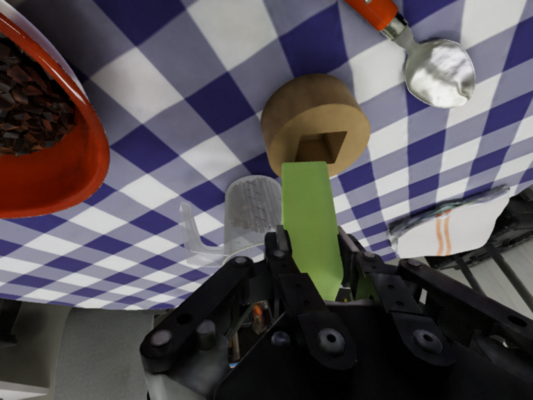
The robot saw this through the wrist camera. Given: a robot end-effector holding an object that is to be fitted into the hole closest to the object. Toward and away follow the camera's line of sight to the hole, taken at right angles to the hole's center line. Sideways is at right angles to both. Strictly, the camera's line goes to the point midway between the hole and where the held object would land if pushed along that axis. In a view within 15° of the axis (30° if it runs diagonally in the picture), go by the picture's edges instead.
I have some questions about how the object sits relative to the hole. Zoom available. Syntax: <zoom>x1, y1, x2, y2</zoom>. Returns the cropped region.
<zoom>190, 110, 410, 330</zoom>
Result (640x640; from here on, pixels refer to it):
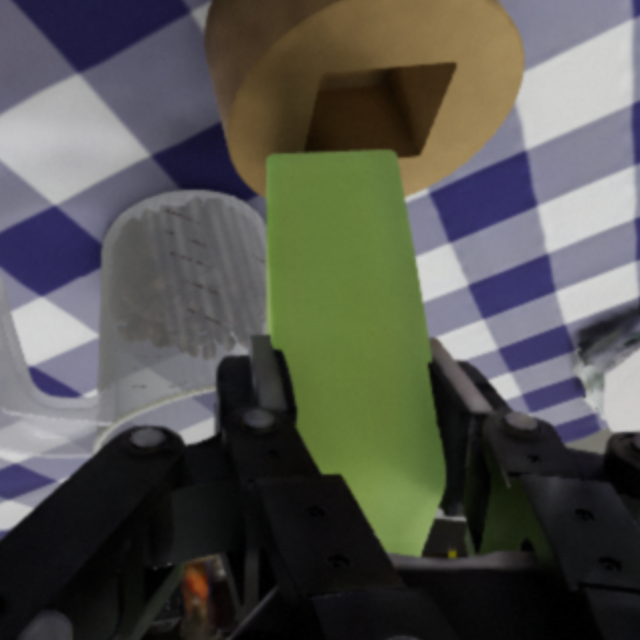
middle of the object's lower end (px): [327, 185]
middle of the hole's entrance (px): [375, 117]
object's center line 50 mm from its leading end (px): [343, 357]
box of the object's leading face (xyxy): [267, 145, 393, 220]
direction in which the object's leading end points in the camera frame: [0.00, -0.83, 0.56]
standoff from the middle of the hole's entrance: 19 mm
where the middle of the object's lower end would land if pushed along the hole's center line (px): [309, 134]
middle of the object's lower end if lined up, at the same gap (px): [396, 168]
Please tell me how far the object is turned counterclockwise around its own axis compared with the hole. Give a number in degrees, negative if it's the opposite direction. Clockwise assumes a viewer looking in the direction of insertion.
6
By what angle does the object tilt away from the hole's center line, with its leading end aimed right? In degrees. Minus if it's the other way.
10
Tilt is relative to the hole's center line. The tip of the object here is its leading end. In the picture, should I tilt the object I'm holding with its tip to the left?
Yes
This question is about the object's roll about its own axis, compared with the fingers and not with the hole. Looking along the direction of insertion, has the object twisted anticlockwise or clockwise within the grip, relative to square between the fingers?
anticlockwise
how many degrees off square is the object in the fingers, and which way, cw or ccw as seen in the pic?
5° ccw
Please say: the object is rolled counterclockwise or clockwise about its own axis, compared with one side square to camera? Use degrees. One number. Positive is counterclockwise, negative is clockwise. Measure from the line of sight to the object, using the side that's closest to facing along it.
-7
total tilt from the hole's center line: 10°
